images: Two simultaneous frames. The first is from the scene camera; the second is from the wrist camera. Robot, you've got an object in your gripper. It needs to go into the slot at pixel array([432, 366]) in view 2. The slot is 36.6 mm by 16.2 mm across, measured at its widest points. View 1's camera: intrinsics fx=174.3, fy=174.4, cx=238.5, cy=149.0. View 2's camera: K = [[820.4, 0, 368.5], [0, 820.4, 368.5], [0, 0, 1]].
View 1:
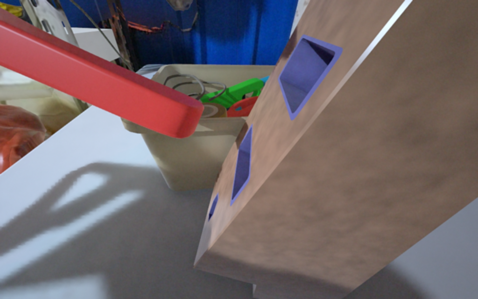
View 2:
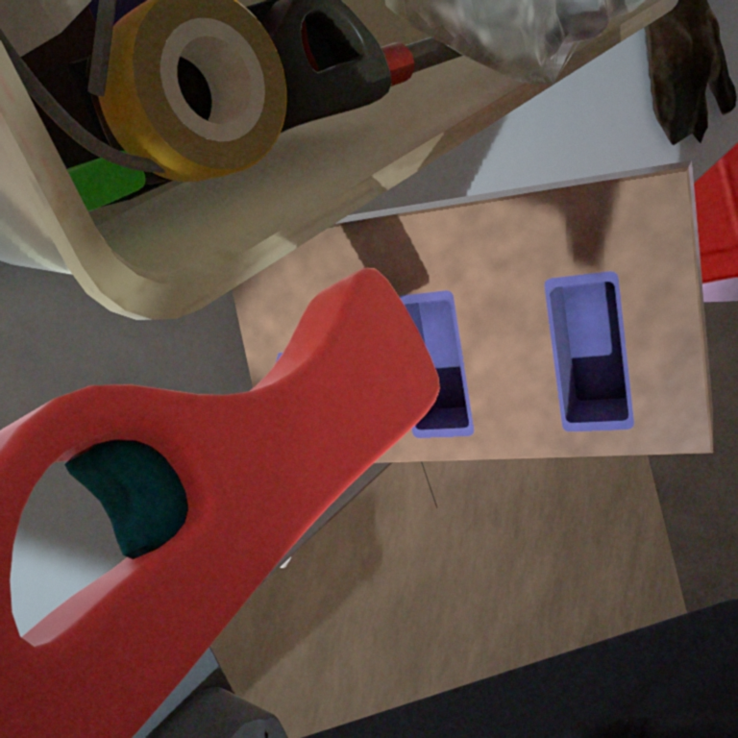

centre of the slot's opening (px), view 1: (242, 159)
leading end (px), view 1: (198, 121)
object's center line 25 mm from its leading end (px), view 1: (149, 99)
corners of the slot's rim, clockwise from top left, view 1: (251, 125), (248, 176), (231, 201), (239, 148)
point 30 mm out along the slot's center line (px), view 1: (180, 133)
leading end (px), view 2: (391, 335)
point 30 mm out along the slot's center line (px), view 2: (395, 399)
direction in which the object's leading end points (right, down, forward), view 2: [0.34, -0.28, 0.90]
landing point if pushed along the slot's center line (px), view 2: (423, 313)
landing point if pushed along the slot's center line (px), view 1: (244, 140)
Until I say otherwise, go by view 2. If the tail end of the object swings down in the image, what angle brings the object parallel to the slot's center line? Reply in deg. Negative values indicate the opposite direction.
-0.4
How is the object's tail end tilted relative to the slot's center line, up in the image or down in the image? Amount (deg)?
0.4° down
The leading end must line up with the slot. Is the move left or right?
right
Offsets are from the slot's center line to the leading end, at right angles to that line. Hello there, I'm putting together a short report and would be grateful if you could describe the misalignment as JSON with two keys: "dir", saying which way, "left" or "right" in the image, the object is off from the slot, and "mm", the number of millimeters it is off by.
{"dir": "left", "mm": 2.8}
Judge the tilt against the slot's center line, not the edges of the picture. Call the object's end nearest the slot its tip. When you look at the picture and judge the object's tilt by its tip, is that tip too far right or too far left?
The tip is too far left.
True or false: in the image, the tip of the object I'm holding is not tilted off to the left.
False
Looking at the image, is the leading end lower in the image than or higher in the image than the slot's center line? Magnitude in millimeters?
14.8 mm higher
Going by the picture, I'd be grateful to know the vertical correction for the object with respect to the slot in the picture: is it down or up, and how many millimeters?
Down, 14.8 mm
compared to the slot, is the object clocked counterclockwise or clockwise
counterclockwise
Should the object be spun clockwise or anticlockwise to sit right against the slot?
clockwise
